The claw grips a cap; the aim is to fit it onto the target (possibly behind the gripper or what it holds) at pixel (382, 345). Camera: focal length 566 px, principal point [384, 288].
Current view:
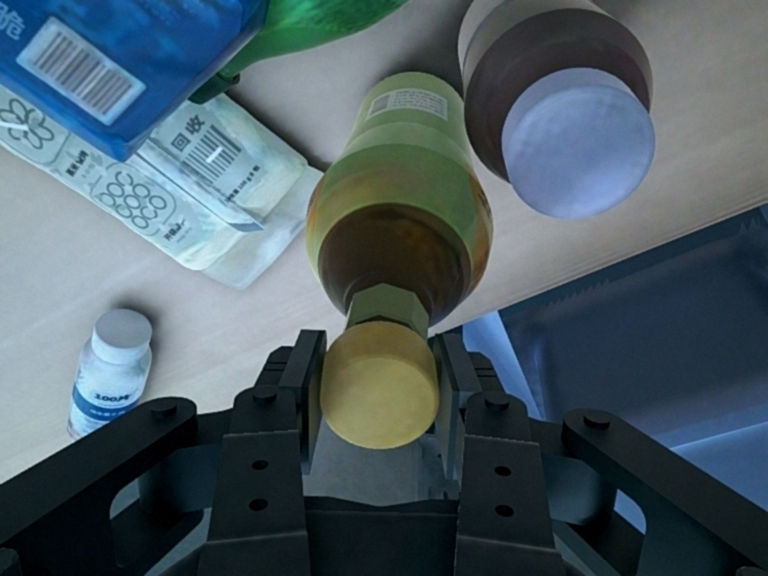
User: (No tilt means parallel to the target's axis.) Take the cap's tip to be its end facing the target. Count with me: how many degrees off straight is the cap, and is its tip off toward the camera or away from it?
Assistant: 12 degrees, away from the camera.
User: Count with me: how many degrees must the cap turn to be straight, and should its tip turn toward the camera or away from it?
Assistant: 12 degrees, toward the camera.
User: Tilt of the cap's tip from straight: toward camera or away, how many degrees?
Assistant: Away, 12°
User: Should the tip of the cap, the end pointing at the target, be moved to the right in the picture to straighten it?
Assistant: Yes
